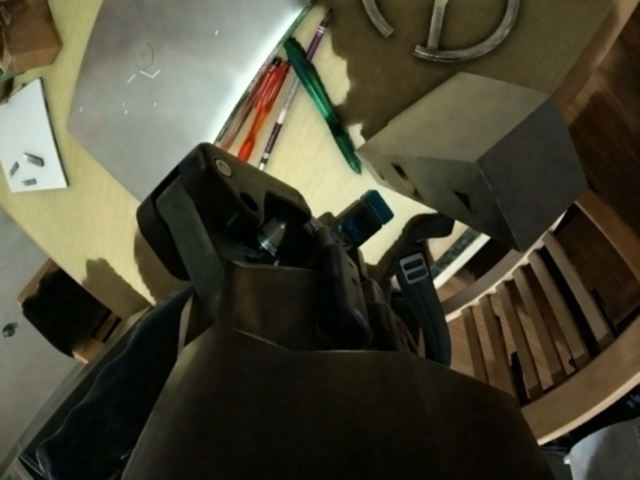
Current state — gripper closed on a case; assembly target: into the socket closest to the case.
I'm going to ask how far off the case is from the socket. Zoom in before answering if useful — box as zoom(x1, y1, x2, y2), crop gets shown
zoom(310, 130, 450, 270)
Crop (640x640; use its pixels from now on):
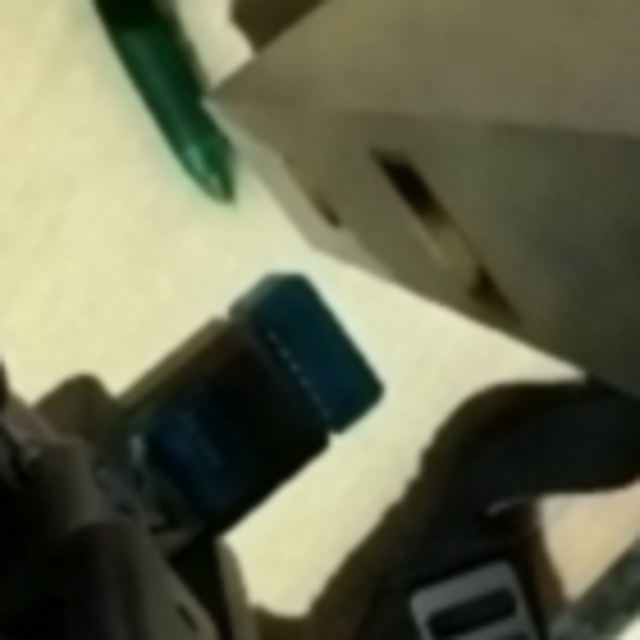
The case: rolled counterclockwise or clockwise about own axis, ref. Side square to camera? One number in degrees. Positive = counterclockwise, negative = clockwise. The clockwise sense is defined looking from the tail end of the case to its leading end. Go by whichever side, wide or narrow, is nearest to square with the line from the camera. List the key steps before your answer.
Across its leading end, its midline runs from (289, 266) to (376, 390)
Square to the camera, that would run from (283, 268) to (383, 389)
So it's rolled about 16° clockwise
Answer: -16
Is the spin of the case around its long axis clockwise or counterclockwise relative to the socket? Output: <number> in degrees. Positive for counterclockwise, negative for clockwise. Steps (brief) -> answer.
Across its leading end, its midline runs from (289, 266) to (376, 390)
Matched to the socket, that would run from (289, 266) to (376, 389)
So it's rolled about 1° counterclockwise
Answer: 1
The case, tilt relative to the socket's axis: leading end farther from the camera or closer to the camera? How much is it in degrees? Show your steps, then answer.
If it were straight, the case would be seen about 84° from end-on
It's seen about 75° from end-on
Its tail end leans 84 - 75 = 9° closer to the camera, so its leading end points farther from the camera
Answer: 9° farther
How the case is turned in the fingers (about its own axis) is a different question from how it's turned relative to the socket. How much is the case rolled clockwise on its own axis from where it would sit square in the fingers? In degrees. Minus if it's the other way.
-1
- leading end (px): (333, 329)
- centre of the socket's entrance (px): (444, 235)
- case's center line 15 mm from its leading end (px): (238, 408)
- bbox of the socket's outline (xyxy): [376, 159, 514, 314]
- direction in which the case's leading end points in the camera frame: [0.77, -0.64, 0.04]
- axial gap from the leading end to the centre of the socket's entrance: 17.7 mm
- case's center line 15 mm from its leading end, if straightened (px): (235, 407)
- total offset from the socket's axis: 0.5 mm
